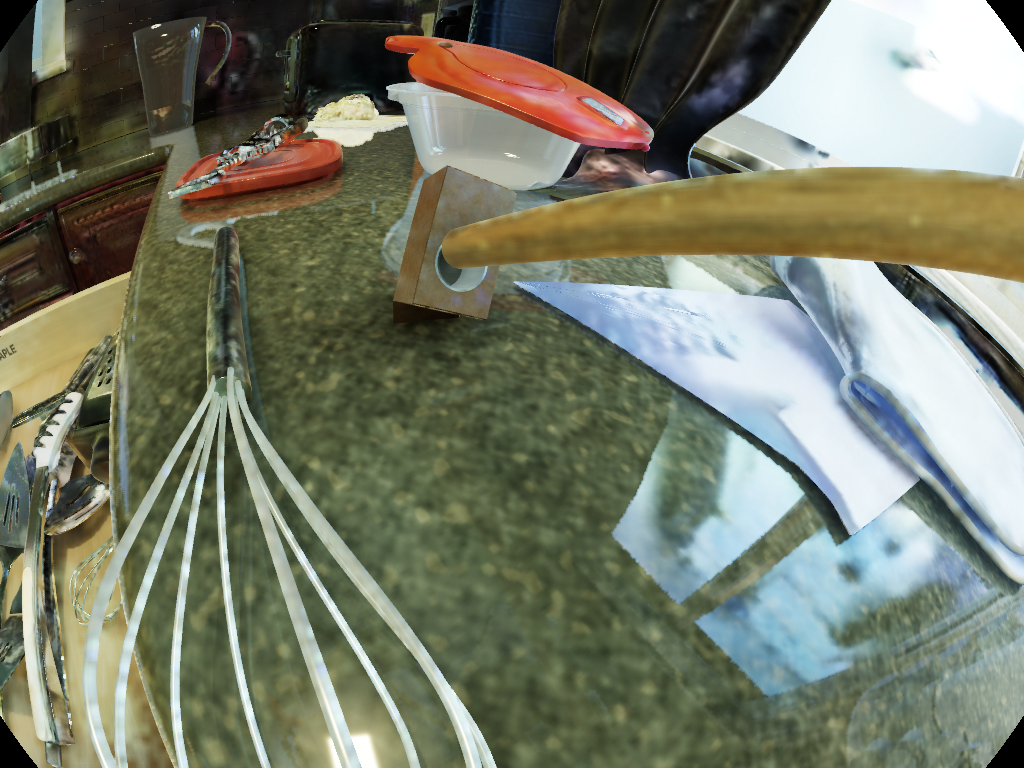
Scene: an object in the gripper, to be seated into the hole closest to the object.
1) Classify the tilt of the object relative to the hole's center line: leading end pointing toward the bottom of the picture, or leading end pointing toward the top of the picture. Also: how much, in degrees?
0°
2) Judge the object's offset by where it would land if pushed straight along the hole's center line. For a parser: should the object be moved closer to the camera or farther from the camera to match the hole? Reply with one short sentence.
It should be moved farther from the camera.
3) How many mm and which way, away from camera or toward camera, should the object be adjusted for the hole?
6 mm away from the camera.
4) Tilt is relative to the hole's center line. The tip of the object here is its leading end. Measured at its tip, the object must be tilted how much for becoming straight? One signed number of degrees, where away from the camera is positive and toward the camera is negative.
+2°
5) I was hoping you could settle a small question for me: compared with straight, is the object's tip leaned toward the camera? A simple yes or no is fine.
Yes
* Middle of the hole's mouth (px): [462, 262]
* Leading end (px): [458, 248]
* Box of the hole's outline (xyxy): [437, 236, 485, 289]
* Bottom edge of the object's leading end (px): [460, 268]
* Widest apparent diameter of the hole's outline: 53 px
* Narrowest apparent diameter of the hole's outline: 48 px
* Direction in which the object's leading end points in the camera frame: [-0.55, -0.20, 0.81]
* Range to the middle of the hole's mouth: 14.9 cm
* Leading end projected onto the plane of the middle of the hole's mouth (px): [445, 250]
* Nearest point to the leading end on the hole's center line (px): [476, 261]
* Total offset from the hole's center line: 8 mm
